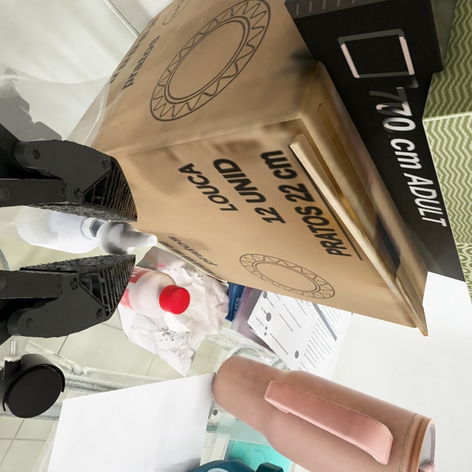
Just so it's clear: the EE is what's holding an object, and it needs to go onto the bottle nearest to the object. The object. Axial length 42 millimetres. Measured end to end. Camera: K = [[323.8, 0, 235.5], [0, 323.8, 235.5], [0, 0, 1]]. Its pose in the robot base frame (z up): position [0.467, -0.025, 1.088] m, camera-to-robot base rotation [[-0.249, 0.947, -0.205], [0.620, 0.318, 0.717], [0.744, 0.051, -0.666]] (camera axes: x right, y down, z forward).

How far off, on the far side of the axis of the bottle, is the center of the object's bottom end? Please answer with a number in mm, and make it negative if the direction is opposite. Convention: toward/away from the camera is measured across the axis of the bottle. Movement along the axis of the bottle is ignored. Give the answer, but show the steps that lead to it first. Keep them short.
Leading end at (111, 237), bottle at (100, 228)
Gap along the axis ≈ 22.0 mm
Pushed straight on, it lands at (94, 235)
Its miss has a component of 5.0 px to the near side
Scale that way ≈ 1.52 px/mm
Offset = 5.0 / 1.52 = 3.3 mm
Final answer: -3.3
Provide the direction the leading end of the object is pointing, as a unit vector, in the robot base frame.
[0.03, -0.02, -1.00]
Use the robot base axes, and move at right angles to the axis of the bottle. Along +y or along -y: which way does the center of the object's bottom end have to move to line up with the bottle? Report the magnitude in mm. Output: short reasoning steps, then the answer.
Move toward the bottom of the picture ≈ -5.1 mm, along [0.97, 0.24, 0.00]
Move to the far side ≈ 3.3 mm, along [-0.24, 0.97, 0.00]
y: -5.1 × 0.24 + 3.3 × 0.97 = 2.0 mm
Final answer: +y, 2.0 mm
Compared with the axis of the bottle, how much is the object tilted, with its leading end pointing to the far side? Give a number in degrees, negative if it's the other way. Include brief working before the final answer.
If it were straight, the object would be seen about 27° from end-on
It's seen about 29° from end-on
Its tail end leans 29 - 27 = 2° to the far side, so its leading end points to the near side
Final answer: -2
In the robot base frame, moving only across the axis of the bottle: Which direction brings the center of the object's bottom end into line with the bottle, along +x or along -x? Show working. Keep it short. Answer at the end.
Move toward the bottom of the picture ≈ -5.1 mm, along [0.97, 0.24, 0.00]
Move to the far side ≈ 3.3 mm, along [-0.24, 0.97, 0.00]
x: -5.1 × 0.97 + 3.3 × -0.24 = -5.7 mm
Final answer: -x
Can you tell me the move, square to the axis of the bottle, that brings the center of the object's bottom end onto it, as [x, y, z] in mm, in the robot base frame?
[-5.7, 2.0, 0.0]
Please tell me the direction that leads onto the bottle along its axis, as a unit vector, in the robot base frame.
[0.00, 0.00, -1.00]
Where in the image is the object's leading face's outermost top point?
(112, 221)
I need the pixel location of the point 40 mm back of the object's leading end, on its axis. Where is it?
(150, 240)
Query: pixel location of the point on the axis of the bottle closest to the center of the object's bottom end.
(117, 229)
